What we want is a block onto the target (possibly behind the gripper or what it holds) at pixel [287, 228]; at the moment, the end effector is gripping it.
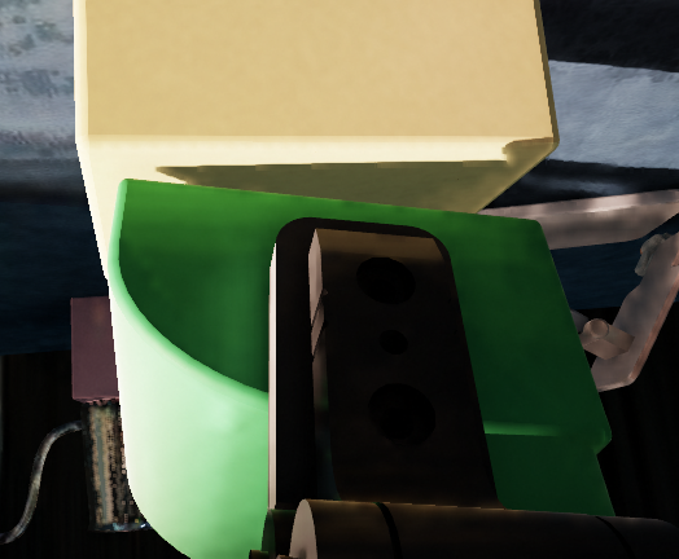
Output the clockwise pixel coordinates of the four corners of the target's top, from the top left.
(62, 146), (574, 140), (410, 272), (105, 283)
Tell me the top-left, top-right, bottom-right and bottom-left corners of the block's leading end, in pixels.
(118, 172), (551, 201), (422, 419), (134, 408)
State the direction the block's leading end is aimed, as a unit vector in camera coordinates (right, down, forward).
[-0.01, -0.78, 0.62]
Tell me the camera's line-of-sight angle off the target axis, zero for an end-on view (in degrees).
72°
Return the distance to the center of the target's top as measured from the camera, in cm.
13.4 cm
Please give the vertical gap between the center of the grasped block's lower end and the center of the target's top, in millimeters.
18.0 mm
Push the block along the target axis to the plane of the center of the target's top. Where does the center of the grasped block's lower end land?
(296, 228)
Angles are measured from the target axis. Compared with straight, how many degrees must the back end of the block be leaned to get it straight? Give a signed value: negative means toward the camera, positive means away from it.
+24°
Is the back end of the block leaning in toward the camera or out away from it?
toward
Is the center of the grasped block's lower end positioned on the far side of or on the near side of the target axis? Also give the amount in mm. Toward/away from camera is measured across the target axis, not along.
Far side, 0.6 mm
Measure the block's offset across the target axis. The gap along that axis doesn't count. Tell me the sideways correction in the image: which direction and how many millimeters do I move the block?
Left, 1.6 mm
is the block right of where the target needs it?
yes
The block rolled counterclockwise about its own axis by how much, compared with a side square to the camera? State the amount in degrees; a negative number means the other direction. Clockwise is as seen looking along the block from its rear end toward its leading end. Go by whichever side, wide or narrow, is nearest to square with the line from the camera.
-11
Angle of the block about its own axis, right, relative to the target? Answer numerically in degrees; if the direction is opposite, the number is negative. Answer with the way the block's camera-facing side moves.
0
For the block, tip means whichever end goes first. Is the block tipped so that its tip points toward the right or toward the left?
Its tip points toward the right.
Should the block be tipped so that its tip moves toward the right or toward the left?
Its tip should move toward the left.
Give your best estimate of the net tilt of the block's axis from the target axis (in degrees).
25°
